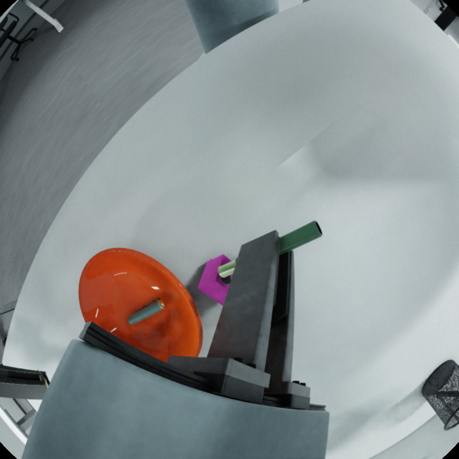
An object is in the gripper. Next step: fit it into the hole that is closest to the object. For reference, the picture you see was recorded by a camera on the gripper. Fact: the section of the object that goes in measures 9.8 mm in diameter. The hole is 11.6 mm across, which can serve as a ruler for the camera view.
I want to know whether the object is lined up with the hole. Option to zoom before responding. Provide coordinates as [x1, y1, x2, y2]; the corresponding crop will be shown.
[160, 230, 260, 330]
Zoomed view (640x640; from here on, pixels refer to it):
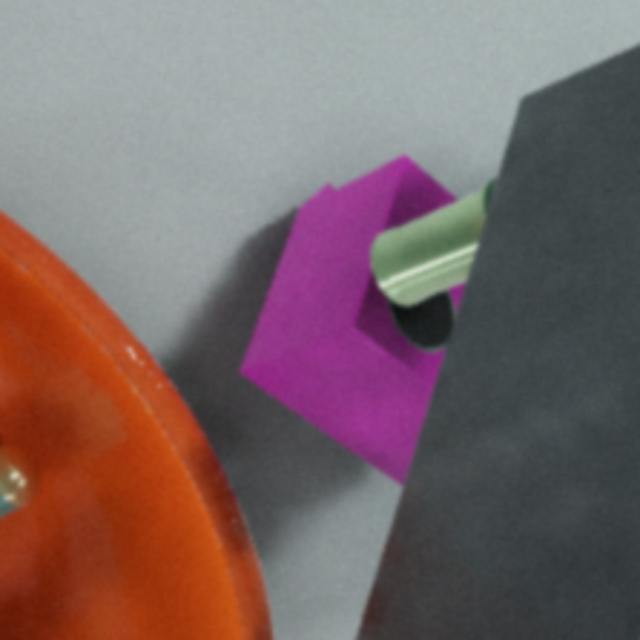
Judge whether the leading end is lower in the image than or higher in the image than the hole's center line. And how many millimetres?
higher, 5.7 mm
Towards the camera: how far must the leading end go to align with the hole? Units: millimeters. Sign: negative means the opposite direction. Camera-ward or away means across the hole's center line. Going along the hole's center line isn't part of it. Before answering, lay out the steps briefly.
Leading end at (394, 270), hole at (422, 306)
Gap along the axis ≈ 5.4 mm
Pushed straight in, it lands at (365, 282)
Its miss has a component of 43.0 px closer to the camera
Scale that way ≈ 5.11 px/mm
Offset = 43.0 / 5.11 = 8.4 mm
Final answer: -8.4
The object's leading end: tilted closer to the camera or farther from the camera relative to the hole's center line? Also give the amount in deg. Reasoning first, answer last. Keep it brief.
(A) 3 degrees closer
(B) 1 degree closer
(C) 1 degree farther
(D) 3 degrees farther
Leading end at (394, 270)
10 mm back along its center line: (454, 244)
If it were straight, that would be at (451, 245)
The difference has a component of 3.3 px farther from the camera
At about 5.17 px/mm, that's 3.3 / 5.17 = 0.6 mm
Its rear end leans asin(0.6 / 10) = 3° that way, so its leading end points closer to the camera
Final answer: A
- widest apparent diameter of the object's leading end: 77 px
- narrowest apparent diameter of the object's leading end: 47 px
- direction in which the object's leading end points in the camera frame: [-0.75, 0.42, 0.51]
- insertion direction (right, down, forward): [-0.71, 0.42, 0.57]
